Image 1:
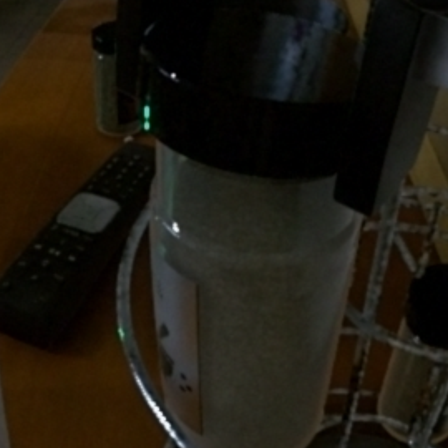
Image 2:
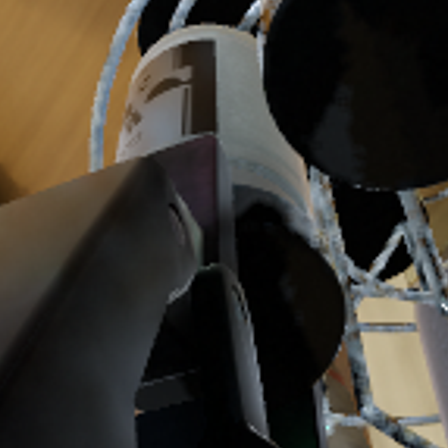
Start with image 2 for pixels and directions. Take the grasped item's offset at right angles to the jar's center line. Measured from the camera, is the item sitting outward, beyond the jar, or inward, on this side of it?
Inward
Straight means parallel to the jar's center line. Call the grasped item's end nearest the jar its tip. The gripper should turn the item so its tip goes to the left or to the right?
So the tip goes to the right.
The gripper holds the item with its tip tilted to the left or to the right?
The tip is tilted to the left.
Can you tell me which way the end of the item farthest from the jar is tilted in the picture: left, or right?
Right
